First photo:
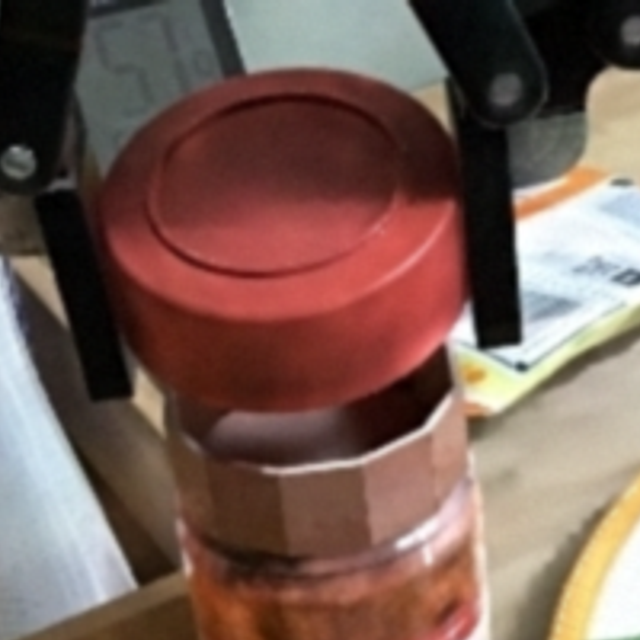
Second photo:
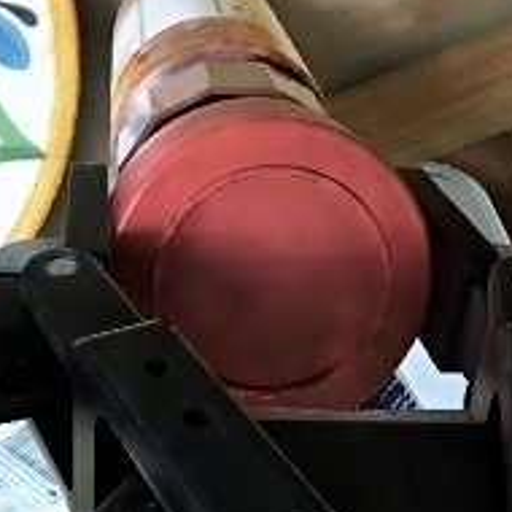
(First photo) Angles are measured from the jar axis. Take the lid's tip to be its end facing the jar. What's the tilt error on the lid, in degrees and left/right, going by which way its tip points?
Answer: 2° right
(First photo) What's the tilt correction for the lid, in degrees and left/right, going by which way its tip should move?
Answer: 2° left
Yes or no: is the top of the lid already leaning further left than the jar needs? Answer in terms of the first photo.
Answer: yes
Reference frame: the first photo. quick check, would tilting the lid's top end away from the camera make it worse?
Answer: no
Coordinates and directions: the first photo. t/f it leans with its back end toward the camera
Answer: true
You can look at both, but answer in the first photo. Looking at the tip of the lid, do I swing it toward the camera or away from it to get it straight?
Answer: Toward
